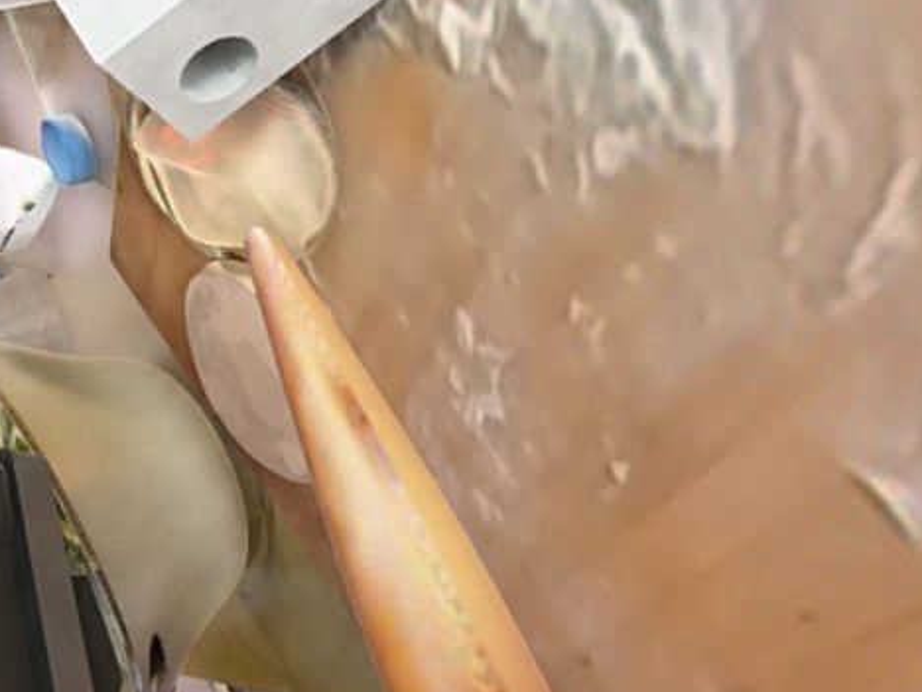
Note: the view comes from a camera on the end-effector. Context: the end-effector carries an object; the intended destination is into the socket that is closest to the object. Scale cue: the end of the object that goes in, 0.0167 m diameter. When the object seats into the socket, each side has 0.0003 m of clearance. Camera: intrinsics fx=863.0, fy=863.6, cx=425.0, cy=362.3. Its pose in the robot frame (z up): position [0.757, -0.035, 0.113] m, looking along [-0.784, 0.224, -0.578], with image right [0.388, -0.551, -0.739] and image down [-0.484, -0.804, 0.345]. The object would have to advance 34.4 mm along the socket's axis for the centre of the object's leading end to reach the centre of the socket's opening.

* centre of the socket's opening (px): (219, 70)
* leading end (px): (255, 231)
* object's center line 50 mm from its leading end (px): (364, 468)
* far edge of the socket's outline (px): (232, 92)
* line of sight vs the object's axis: 65°
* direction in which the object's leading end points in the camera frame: [-0.43, -0.88, 0.22]
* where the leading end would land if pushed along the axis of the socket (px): (167, 98)
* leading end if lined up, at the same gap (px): (308, 200)
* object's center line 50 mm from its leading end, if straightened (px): (398, 448)
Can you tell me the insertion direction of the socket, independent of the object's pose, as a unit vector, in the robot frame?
[0.00, 1.00, 0.00]
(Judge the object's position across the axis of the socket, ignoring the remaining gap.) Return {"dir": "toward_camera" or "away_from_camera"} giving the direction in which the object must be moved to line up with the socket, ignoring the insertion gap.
{"dir": "away_from_camera"}
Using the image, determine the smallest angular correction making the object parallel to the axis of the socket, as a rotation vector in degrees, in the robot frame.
[6, 0, 5]
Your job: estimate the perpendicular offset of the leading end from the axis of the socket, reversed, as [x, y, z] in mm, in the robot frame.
[5.2, 0.0, -10.6]
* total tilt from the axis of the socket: 8°
